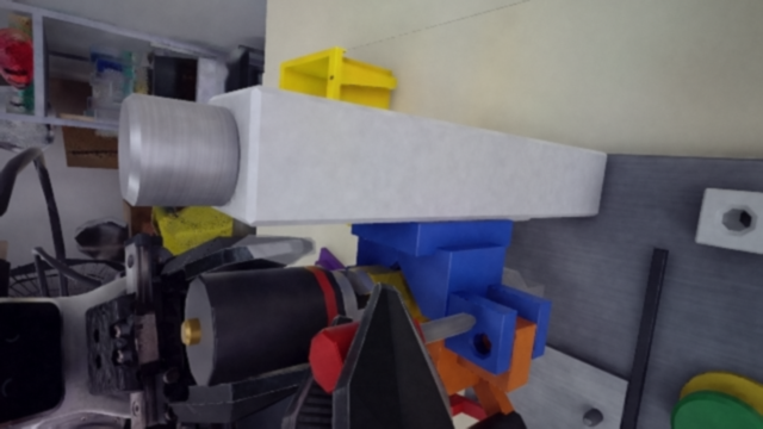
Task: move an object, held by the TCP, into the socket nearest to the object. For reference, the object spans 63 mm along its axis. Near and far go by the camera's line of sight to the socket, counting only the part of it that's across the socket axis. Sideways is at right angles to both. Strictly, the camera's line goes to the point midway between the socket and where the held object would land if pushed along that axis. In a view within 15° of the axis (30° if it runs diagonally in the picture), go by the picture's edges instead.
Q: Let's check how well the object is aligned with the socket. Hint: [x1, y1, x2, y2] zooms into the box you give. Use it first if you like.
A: [410, 290, 530, 410]
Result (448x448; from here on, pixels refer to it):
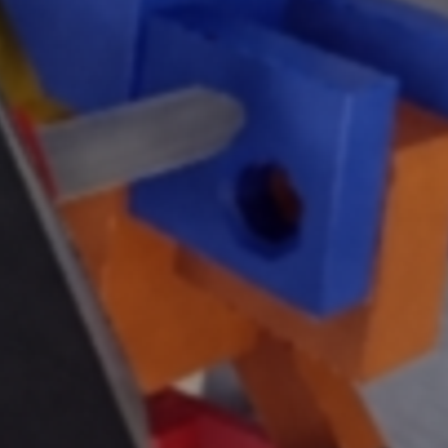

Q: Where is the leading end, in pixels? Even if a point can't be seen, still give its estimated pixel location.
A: (234, 112)

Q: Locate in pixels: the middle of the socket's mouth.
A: (259, 204)

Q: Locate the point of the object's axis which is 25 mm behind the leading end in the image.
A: (58, 162)

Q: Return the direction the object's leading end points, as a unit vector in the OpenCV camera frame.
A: [0.75, 0.01, 0.66]

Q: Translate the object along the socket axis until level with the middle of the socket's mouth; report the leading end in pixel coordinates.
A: (242, 110)

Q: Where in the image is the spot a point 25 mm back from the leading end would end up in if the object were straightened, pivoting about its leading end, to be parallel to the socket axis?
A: (47, 164)

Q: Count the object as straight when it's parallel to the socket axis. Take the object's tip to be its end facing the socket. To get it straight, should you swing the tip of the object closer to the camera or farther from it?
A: closer

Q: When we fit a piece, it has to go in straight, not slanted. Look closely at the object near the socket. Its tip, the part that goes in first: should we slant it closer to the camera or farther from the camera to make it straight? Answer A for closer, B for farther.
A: A

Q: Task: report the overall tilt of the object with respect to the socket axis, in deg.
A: 3°
